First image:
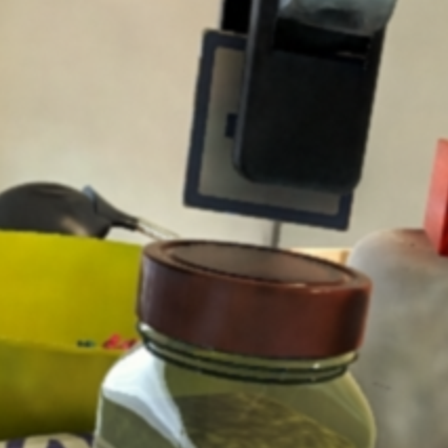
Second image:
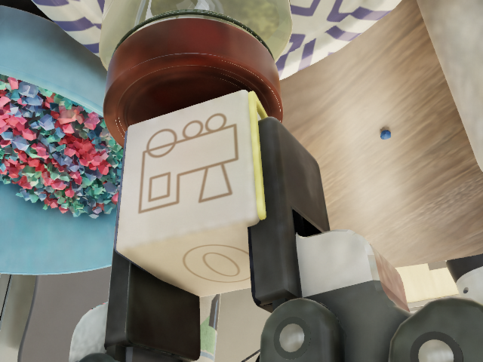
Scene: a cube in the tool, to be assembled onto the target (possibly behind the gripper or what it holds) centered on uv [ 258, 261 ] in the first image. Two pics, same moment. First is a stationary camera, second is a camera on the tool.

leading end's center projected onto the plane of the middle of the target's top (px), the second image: (215, 116)
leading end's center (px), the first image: (264, 210)
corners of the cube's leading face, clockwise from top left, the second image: (124, 125), (251, 84), (294, 163), (188, 191)
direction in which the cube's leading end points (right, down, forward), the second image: [-0.05, -0.84, 0.55]
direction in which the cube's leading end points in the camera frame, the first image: [-0.16, 0.95, 0.27]
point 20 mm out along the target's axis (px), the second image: (193, 191)
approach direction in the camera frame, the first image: [-0.15, 0.95, 0.28]
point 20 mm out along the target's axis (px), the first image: (273, 153)
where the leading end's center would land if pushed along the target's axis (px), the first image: (258, 256)
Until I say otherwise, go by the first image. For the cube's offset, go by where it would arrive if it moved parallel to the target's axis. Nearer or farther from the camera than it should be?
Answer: farther
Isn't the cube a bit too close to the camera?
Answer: No
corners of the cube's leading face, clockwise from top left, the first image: (189, 191), (335, 213), (349, 233), (180, 207)
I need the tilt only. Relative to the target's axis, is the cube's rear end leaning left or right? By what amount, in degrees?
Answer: right, 1°
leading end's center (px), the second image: (215, 145)
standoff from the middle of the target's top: 8.9 mm
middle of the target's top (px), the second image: (194, 122)
